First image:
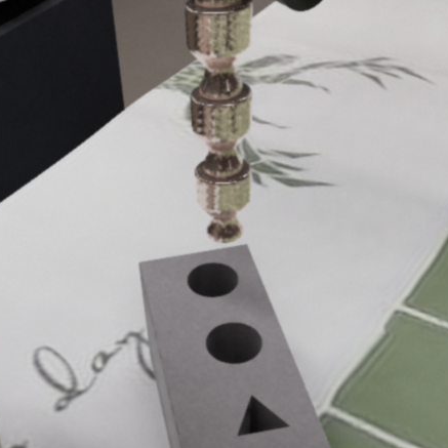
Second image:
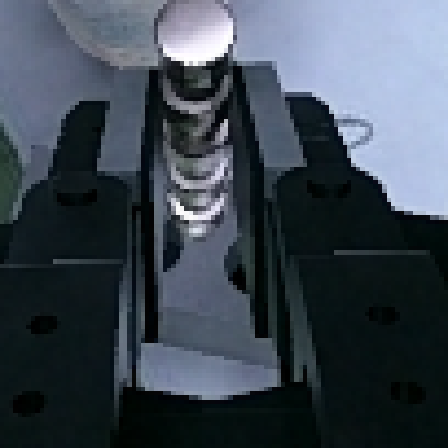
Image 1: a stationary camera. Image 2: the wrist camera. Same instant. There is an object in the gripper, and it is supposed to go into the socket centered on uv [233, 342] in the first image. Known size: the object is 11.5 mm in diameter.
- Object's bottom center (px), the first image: (224, 233)
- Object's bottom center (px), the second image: (197, 221)
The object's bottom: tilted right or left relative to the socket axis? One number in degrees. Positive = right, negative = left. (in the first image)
1
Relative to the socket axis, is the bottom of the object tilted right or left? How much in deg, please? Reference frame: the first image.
Right, 1°
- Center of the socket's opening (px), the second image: (153, 243)
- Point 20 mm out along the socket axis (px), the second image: (142, 212)
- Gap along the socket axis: 22.6 mm
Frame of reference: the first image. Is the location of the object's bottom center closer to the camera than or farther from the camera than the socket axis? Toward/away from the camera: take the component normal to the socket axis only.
Farther
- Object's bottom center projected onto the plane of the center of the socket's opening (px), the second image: (205, 257)
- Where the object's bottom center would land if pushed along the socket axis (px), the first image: (224, 307)
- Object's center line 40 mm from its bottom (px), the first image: (219, 45)
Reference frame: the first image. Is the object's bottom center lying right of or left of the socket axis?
Left
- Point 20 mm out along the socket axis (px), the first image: (234, 278)
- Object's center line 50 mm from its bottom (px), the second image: (196, 116)
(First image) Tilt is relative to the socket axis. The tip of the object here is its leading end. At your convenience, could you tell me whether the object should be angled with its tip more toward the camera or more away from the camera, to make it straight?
Away
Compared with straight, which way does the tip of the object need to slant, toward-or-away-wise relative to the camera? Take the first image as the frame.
Away from the camera
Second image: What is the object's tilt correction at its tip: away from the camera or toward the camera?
The tip needs 2° toward the camera.
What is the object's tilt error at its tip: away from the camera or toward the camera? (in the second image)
The tip is off by 2° away from the camera.
